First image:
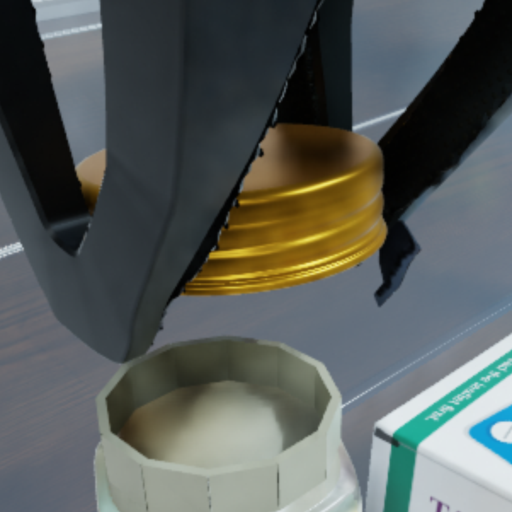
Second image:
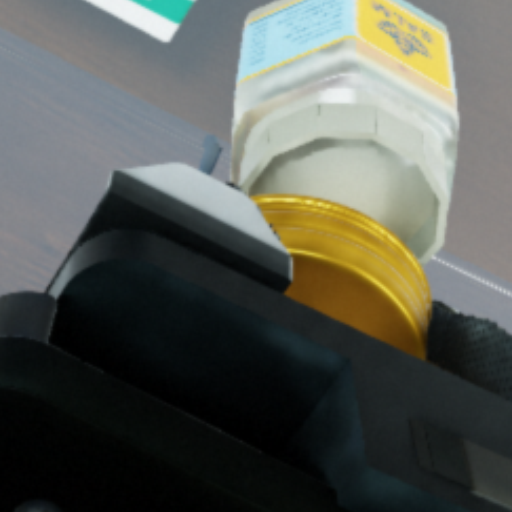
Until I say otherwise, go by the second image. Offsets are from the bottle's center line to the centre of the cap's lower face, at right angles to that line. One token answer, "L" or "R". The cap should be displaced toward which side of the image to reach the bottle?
R
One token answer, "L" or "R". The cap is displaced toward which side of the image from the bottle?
L
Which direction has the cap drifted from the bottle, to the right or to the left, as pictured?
It has drifted to the left.
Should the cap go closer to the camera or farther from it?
Farther
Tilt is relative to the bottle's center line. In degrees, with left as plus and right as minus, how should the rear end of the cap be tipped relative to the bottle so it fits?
-5°
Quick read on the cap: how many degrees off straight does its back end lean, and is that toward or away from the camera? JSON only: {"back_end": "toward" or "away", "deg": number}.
{"back_end": "away", "deg": 4}
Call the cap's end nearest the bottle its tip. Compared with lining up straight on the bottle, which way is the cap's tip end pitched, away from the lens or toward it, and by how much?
Toward the lens, 4°
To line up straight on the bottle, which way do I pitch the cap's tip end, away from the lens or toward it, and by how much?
Away from the lens, 4°
